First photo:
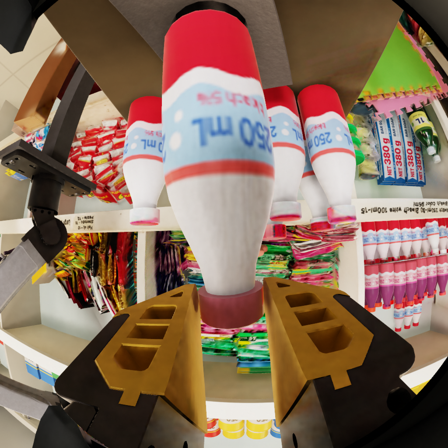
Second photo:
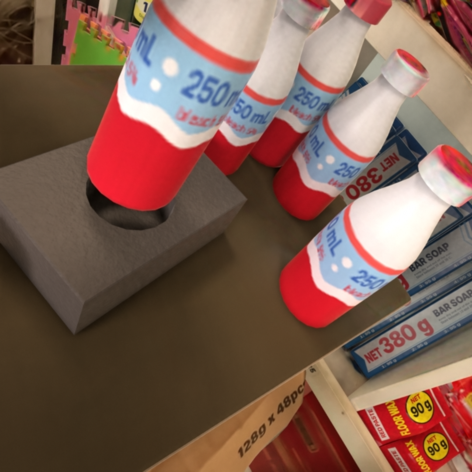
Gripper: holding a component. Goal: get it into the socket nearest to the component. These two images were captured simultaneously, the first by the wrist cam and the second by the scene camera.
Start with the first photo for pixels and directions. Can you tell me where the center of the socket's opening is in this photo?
(209, 34)
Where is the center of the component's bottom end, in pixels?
(207, 38)
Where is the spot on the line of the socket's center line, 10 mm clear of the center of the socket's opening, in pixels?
(208, 41)
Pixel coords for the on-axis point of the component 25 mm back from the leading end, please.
(210, 70)
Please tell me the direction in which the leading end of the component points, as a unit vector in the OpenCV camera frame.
[-0.09, -1.00, 0.01]
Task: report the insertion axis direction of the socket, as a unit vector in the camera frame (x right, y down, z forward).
[-0.01, -0.98, 0.20]
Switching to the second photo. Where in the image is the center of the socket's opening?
(132, 192)
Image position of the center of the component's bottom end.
(131, 179)
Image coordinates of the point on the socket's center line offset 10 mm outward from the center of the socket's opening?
(136, 181)
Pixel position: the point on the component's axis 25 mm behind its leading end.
(150, 141)
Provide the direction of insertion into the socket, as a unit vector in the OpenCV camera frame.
[-0.40, 0.52, 0.75]
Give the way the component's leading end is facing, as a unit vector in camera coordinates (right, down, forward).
[-0.52, 0.61, 0.60]
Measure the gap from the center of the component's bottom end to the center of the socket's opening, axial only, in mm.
12.7
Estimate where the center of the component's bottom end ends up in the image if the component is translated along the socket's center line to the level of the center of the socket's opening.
(126, 194)
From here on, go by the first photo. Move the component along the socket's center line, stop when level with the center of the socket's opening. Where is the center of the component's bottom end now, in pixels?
(208, 29)
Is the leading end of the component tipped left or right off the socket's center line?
Left
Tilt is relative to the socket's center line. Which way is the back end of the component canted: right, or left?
It's canted right.
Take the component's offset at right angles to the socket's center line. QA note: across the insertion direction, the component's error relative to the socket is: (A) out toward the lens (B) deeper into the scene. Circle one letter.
A
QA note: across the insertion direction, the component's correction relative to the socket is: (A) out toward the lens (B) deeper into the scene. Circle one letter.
B
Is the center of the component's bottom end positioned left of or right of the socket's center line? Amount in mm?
0.9 mm left
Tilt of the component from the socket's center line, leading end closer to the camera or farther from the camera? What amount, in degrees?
10° closer
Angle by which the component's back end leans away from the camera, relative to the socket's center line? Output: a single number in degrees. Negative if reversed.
10
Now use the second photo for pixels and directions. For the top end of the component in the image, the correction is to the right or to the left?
left
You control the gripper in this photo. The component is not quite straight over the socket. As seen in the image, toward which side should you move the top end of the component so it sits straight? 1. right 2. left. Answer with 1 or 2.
2
